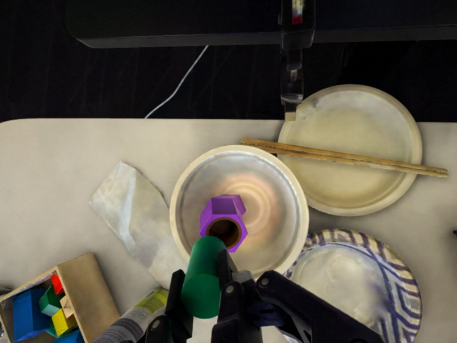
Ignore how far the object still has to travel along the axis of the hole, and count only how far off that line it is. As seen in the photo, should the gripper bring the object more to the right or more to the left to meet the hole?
It should bring it more to the right.
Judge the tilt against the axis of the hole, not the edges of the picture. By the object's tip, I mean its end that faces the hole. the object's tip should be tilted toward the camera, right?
yes
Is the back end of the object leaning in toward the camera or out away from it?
toward
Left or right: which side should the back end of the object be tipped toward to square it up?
Right
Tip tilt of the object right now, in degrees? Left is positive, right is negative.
-2°
